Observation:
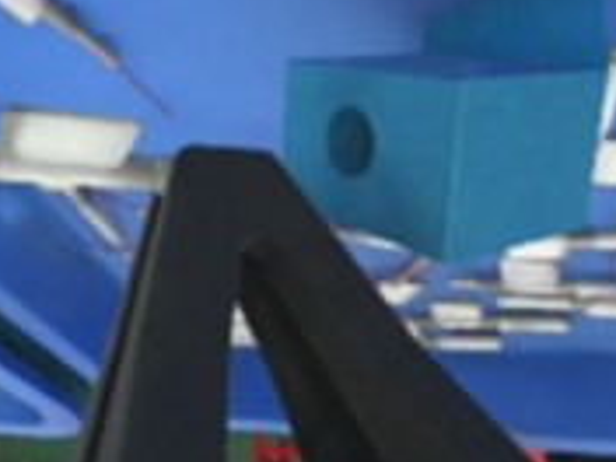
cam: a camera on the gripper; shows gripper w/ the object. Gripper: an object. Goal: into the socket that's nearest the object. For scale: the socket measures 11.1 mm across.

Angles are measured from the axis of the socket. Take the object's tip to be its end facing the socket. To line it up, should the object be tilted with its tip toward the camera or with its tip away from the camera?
Tilt it 6° with its tip away from the camera.
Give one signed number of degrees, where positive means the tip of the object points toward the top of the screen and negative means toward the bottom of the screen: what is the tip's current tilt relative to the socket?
-12
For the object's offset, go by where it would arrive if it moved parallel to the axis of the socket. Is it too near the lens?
No
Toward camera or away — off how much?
2.1 mm away from the camera.
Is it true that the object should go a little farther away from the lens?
No
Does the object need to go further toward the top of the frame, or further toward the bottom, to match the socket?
Further toward the top
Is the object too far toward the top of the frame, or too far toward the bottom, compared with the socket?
Too far toward the bottom
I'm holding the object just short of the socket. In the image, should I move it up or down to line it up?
up
